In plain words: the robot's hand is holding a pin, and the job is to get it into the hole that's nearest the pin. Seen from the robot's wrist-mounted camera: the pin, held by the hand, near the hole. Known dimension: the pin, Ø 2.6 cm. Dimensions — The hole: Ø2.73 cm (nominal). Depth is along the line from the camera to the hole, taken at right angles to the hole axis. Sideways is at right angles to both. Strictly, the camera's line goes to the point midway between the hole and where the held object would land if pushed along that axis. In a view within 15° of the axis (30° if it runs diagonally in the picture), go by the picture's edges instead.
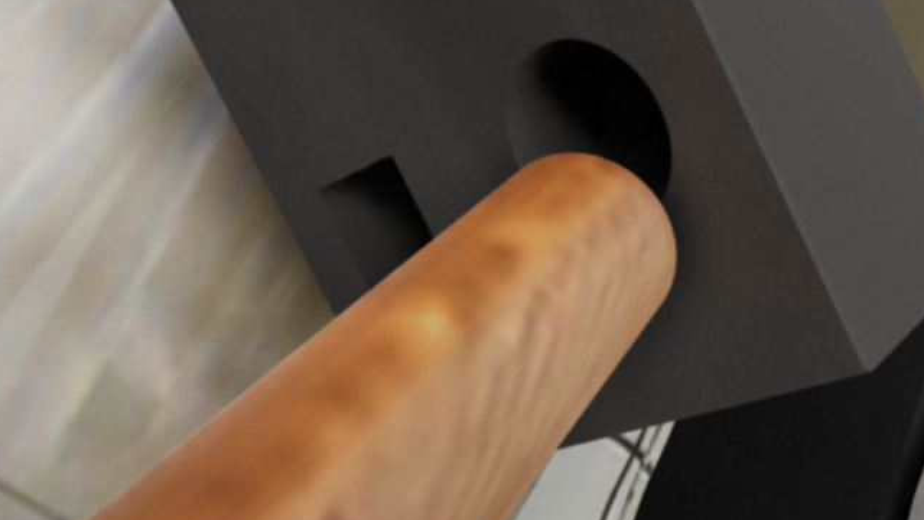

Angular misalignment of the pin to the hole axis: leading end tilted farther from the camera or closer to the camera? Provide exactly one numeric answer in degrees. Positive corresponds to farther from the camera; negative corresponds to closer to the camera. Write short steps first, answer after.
Leading end at [584, 244]
50 mm back along its center line: [427, 409]
If it were straight, that would be at [309, 417]
The difference has a component of 85.9 px closer to the camera
At about 5.88 px/mm, that's 85.9 / 5.88 = 14.6 mm
Its back end leans asin(14.6 / 50) = 17° that way, so its leading end points farther from the camera
So: 17
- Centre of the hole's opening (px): [586, 138]
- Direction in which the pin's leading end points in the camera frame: [0.24, -0.33, 0.91]
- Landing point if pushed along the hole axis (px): [612, 226]
